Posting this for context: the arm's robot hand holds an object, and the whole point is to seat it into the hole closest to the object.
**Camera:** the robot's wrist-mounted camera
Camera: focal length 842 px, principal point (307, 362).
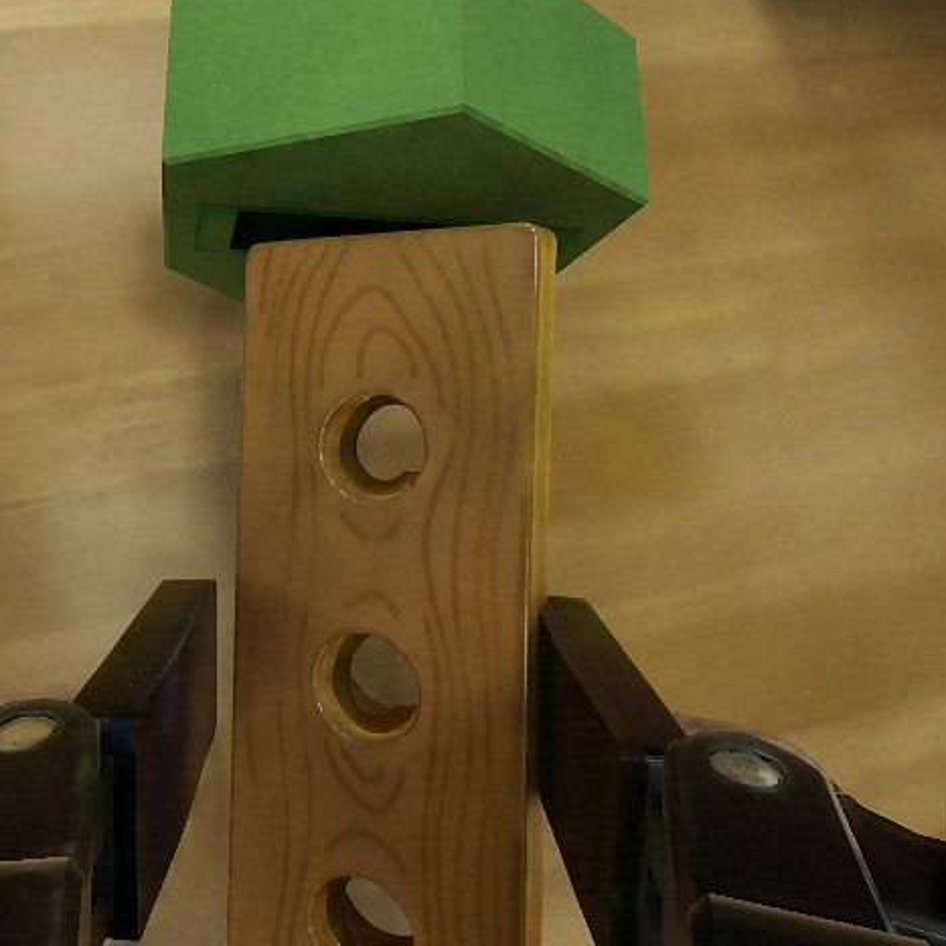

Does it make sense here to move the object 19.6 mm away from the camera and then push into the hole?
No. Tilt the object's rear end 13° toward the camera, pivoting on its leading end. Twist it 36° clockwise, as seen from its rear end. Then make that move, and push it straight in.
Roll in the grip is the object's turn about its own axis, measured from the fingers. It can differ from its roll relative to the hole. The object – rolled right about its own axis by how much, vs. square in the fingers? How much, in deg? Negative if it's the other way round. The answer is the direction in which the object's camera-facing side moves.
-24
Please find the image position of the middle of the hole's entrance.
(381, 240)
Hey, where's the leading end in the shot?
(392, 229)
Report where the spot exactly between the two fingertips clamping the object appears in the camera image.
(368, 655)
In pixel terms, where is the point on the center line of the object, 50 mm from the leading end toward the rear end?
(384, 609)
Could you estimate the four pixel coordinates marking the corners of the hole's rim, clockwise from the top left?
(237, 207), (544, 231), (503, 268), (229, 248)
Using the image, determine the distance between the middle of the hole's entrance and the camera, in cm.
13.4 cm
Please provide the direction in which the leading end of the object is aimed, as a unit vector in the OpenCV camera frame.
[0.02, -1.00, 0.02]
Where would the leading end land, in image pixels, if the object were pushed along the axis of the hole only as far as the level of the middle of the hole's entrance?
(392, 183)
